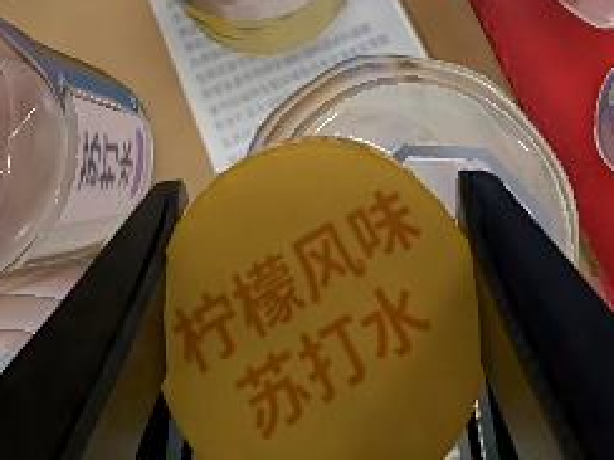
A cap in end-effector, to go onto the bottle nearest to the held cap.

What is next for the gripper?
Move the cap 15 mm right and 3 mm up in the image. Then guide it straight on.

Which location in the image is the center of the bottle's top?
(448, 256)

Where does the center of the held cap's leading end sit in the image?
(319, 286)

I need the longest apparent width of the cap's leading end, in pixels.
322 px

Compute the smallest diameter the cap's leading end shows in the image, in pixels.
289 px

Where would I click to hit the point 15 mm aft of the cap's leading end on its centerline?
(318, 311)

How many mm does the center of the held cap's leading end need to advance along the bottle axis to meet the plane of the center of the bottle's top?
Hard to tell from nearly end-on: roughly 0 to 9 mm. A look from the side would settle it.

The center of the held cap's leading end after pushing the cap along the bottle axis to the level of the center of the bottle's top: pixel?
(319, 281)

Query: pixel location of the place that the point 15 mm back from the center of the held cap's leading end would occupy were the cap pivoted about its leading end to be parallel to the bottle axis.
(319, 306)

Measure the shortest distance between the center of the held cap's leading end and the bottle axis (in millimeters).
15 mm
